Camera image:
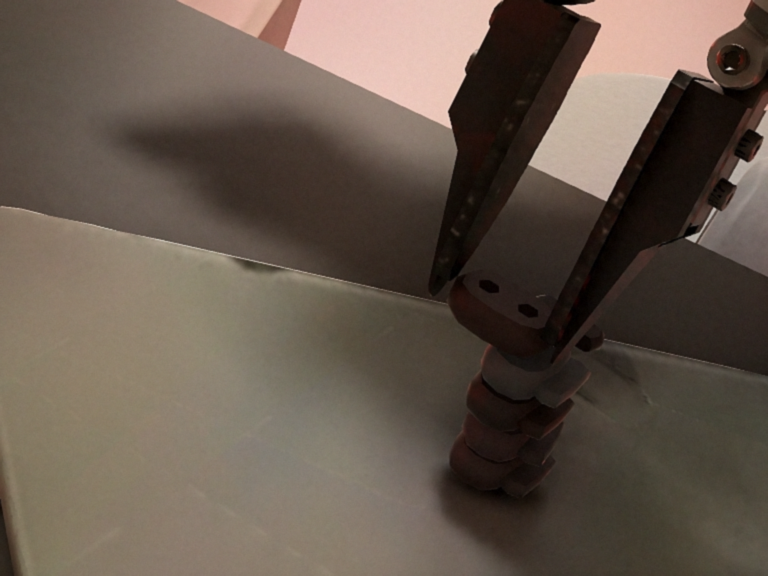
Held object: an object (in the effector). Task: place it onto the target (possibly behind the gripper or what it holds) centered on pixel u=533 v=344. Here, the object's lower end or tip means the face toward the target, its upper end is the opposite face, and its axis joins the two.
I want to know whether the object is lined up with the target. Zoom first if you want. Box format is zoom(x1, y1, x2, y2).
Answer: zoom(310, 140, 600, 430)
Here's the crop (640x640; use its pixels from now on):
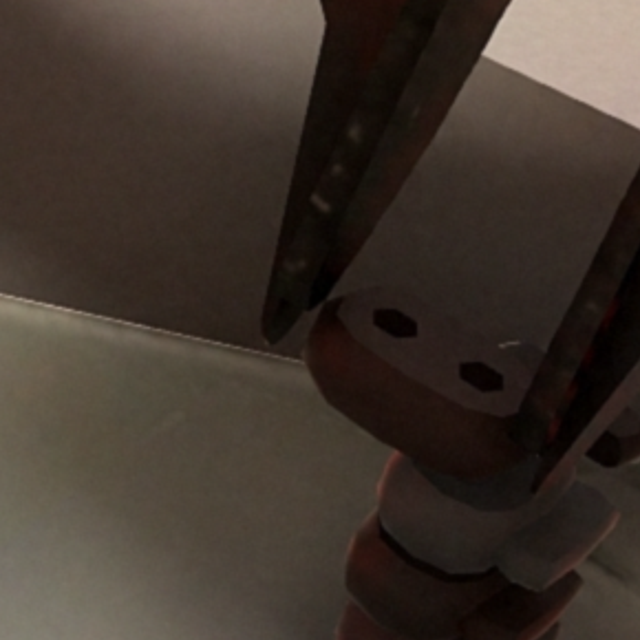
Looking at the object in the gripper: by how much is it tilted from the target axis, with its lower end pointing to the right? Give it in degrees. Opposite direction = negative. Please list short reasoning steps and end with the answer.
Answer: Lower end at (410, 414)
10 mm back along its center line: (449, 324)
If it were straight, that would be at (451, 325)
The difference has a component of 2.9 px to the left
At about 11.66 px/mm, that's 2.9 / 11.66 = 0.2 mm
Its upper end leans asin(0.2 / 10) = 1° that way, so its lower end points to the right
So: 1
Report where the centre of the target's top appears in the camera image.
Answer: (492, 451)
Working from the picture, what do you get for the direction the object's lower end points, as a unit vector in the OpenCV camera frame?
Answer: [-0.30, 0.78, 0.55]
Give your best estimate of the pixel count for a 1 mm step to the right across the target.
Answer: 11.5
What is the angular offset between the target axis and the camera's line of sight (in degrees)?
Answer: 57°
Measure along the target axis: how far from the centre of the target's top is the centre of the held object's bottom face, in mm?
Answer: 0.7 mm
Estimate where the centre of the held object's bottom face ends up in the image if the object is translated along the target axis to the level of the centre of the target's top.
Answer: (408, 420)
